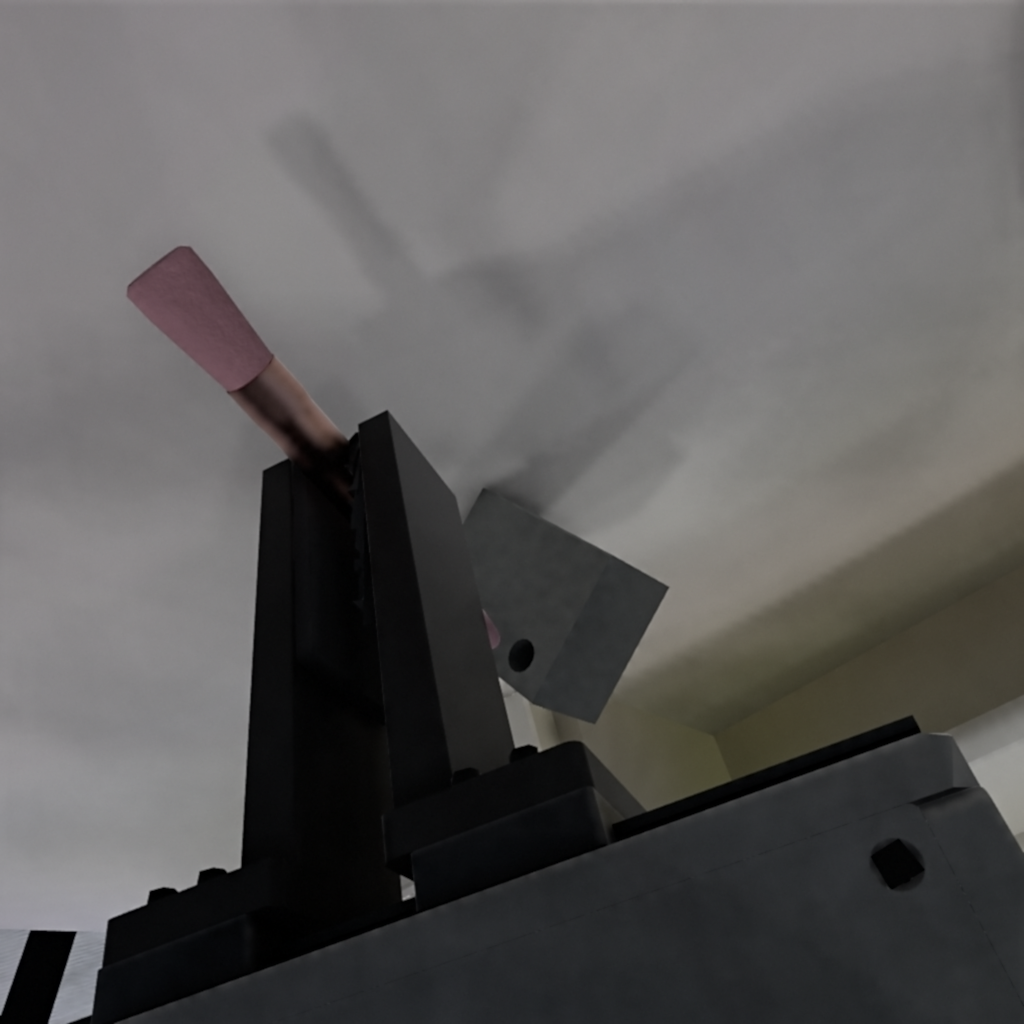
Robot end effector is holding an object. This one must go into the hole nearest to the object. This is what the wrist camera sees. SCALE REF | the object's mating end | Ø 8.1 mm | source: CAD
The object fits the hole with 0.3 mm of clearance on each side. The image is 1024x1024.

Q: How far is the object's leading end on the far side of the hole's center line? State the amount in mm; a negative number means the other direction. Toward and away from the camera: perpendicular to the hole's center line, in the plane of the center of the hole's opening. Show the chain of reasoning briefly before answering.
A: Leading end at (493, 643), hole at (521, 655)
Gap along the axis ≈ 11.0 mm
Pushed straight in, it lands at (522, 654)
Its miss has a component of 0.5 px toward the camera
Scale that way ≈ 2.85 px/mm
Offset = 0.5 / 2.85 = 0.2 mm
=> -0.2
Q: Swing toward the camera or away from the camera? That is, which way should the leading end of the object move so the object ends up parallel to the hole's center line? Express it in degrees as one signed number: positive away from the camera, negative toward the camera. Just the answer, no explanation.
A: -9
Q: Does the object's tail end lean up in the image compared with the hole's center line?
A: yes
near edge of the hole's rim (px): (533, 660)
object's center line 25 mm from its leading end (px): (446, 590)
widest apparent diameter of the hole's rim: 35 px
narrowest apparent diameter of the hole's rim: 25 px
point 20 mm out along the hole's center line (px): (467, 635)
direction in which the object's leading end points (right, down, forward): [0.41, 0.58, 0.70]
